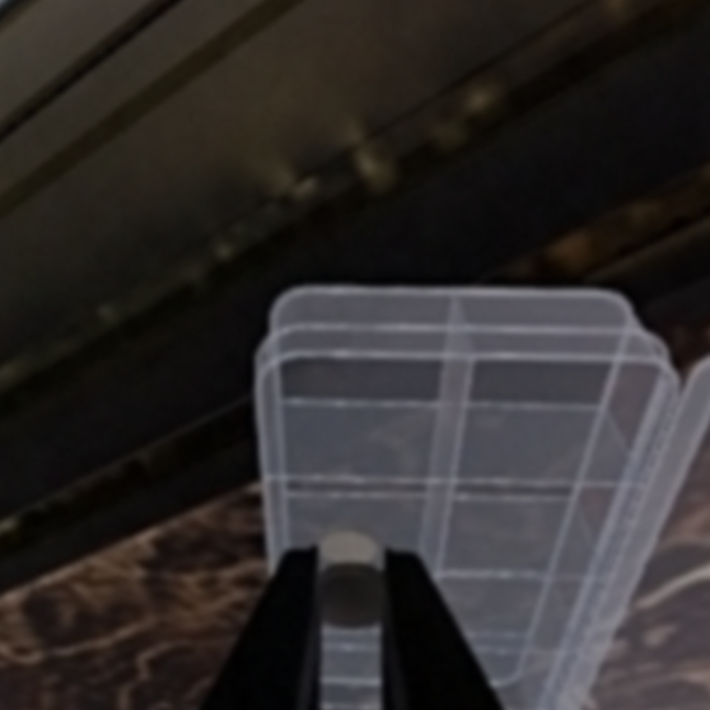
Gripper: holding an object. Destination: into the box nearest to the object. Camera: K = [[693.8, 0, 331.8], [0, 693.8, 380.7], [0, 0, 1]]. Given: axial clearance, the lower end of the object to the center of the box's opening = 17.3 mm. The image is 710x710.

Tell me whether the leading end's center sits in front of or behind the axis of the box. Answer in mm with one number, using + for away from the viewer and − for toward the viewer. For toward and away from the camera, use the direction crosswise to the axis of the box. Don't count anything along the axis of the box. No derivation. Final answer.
-8.4

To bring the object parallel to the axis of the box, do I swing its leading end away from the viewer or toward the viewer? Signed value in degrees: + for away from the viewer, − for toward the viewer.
-4

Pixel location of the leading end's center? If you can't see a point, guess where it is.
(351, 582)

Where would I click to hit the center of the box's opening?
(356, 529)

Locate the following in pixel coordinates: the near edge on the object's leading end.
(351, 554)

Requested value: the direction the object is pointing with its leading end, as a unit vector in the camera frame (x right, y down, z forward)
[0.04, -0.55, 0.83]

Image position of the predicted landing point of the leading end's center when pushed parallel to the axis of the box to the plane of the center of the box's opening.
(351, 496)

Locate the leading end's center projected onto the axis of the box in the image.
(356, 616)

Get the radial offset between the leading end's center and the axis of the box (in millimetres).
8.5
